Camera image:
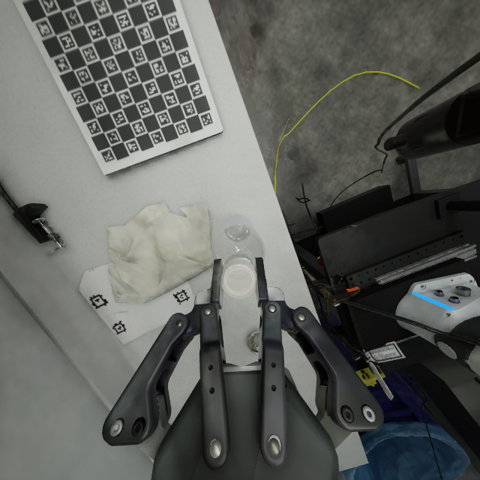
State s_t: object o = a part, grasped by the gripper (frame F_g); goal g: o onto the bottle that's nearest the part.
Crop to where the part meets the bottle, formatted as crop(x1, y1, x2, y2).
crop(180, 220, 280, 320)
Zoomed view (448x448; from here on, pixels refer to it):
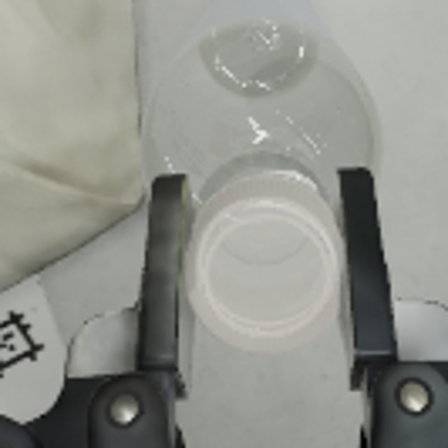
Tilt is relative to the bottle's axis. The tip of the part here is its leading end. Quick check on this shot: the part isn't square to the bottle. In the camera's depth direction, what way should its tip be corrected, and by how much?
Toward the camera, 8°
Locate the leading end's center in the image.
(265,245)
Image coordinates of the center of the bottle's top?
(262,220)
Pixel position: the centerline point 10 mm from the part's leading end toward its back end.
(266,260)
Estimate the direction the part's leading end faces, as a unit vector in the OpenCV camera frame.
[-0.02, -0.08, 1.00]
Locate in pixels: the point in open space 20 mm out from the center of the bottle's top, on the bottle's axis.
(263,261)
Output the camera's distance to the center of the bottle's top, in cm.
16.2 cm
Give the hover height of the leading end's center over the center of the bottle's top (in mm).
12.5
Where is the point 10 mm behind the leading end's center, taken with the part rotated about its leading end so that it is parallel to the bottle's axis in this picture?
(266,268)
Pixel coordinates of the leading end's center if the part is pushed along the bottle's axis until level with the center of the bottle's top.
(264,221)
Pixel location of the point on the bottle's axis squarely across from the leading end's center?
(263,244)
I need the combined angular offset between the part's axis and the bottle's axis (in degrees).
8
